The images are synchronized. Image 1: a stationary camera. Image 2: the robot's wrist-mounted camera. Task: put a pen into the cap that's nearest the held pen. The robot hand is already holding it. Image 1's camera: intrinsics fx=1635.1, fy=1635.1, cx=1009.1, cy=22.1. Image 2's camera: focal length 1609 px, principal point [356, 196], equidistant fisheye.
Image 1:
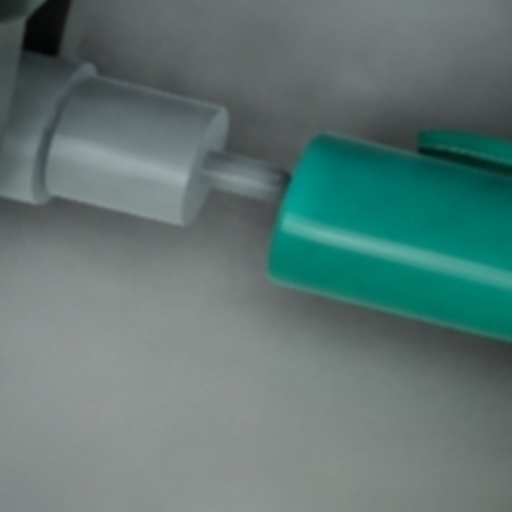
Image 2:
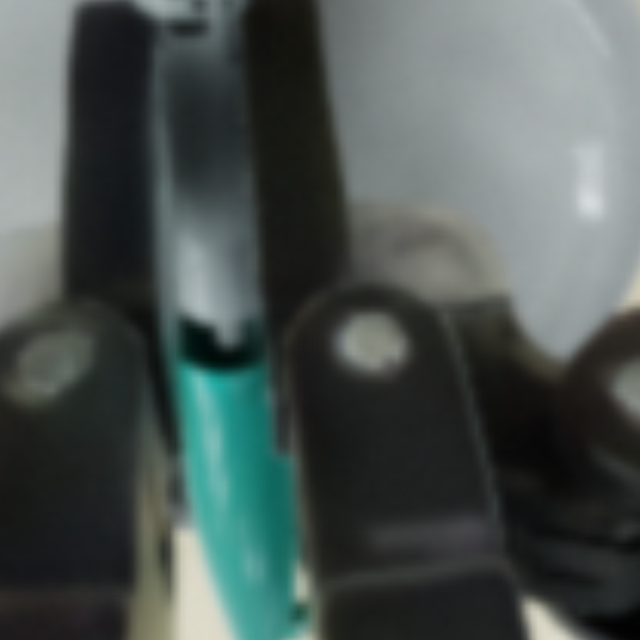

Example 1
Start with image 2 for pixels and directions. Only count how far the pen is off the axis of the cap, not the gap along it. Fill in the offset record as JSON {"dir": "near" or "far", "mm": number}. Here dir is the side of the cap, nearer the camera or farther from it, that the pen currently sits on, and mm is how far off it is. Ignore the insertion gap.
{"dir": "near", "mm": 1.8}
